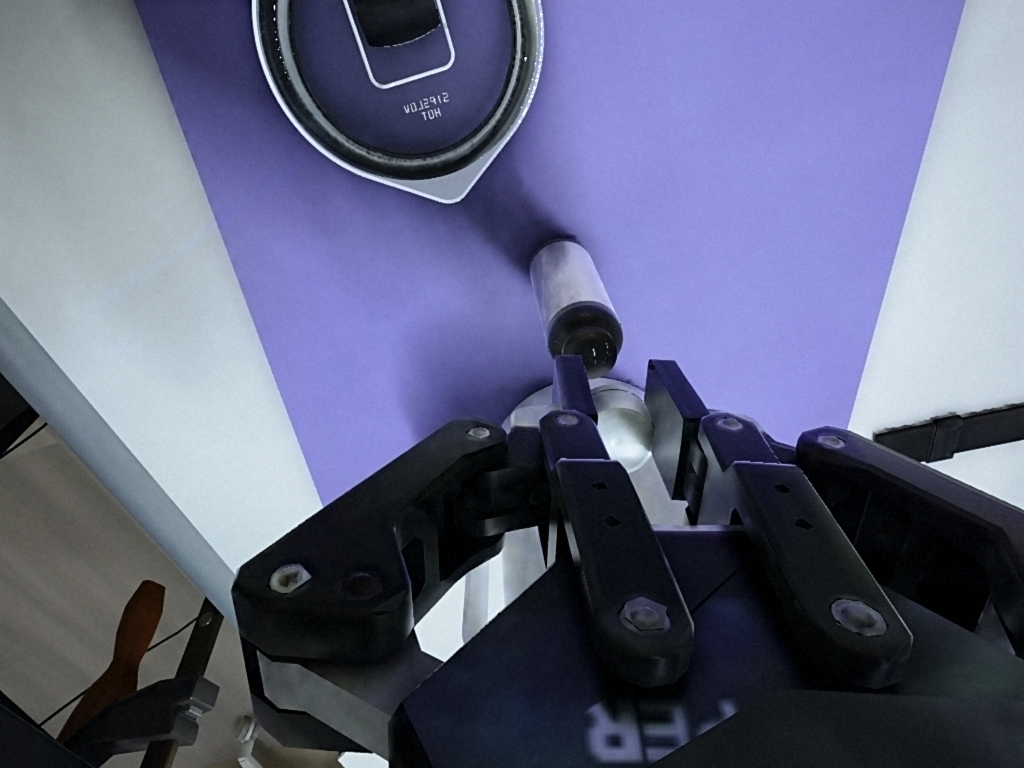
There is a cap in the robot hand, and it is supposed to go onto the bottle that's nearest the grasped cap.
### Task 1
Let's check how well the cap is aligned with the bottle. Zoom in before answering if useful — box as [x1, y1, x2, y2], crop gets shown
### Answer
[500, 300, 700, 500]
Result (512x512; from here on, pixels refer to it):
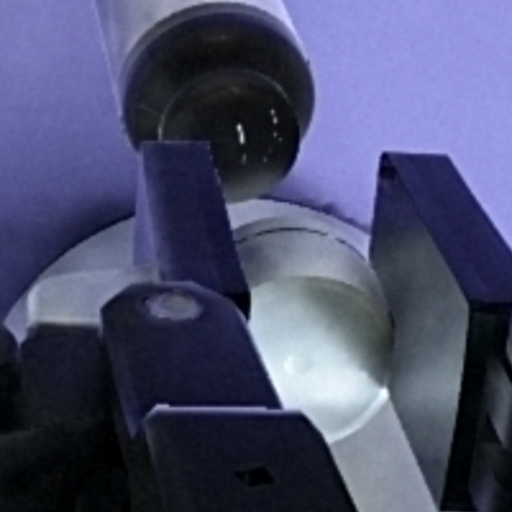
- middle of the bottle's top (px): (232, 147)
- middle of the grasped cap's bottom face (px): (279, 303)
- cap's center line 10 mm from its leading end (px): (293, 349)
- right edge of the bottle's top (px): (299, 125)
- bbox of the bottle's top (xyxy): [164, 88, 300, 204]
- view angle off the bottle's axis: 34°
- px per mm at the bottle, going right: 8.6
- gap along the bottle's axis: 20.5 mm
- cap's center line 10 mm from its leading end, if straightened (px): (298, 361)
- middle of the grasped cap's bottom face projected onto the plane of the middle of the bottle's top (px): (245, 200)
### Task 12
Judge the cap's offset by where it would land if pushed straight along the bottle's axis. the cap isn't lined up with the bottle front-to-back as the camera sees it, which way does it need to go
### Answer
forward, toward the camera
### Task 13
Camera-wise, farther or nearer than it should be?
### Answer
Farther
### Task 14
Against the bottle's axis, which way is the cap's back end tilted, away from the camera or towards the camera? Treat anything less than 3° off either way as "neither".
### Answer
towards
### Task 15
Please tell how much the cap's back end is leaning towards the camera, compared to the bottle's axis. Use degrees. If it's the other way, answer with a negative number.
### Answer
+10
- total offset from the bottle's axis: 7.8 mm
